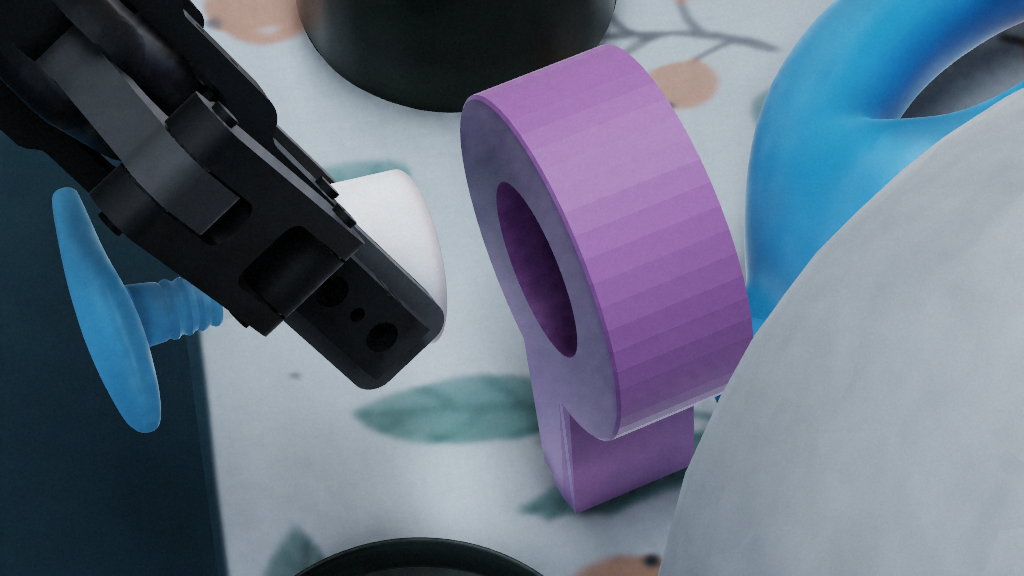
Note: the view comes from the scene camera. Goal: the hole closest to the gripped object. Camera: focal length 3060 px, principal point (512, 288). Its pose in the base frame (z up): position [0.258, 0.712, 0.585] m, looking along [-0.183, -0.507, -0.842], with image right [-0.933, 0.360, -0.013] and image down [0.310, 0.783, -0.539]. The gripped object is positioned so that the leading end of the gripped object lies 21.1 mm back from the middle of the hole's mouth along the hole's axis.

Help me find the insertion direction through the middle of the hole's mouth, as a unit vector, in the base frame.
[-1.00, -0.07, 0.00]
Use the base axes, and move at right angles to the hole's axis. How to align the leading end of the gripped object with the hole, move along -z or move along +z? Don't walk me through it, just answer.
-z
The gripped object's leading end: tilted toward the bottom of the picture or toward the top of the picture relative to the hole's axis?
down
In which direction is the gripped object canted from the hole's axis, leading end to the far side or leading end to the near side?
far side
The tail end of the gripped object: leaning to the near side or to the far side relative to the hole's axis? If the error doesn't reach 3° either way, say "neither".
near side
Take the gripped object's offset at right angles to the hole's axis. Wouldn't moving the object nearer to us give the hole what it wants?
Yes
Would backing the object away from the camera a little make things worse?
Yes
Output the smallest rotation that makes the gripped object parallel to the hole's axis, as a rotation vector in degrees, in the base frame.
[-1, 10, 4]
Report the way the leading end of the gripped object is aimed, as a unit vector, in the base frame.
[-0.98, 0.00, -0.18]
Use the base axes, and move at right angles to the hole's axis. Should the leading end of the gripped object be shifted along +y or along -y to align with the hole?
+y
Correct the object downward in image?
Yes
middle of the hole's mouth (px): (536, 269)
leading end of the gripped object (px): (415, 256)
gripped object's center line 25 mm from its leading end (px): (296, 282)
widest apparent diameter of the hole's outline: 189 px
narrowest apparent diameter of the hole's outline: 43 px
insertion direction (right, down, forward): [0.90, -0.37, 0.22]
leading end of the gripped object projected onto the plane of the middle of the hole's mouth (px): (511, 217)
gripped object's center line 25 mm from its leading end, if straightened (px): (299, 302)
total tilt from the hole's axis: 11°
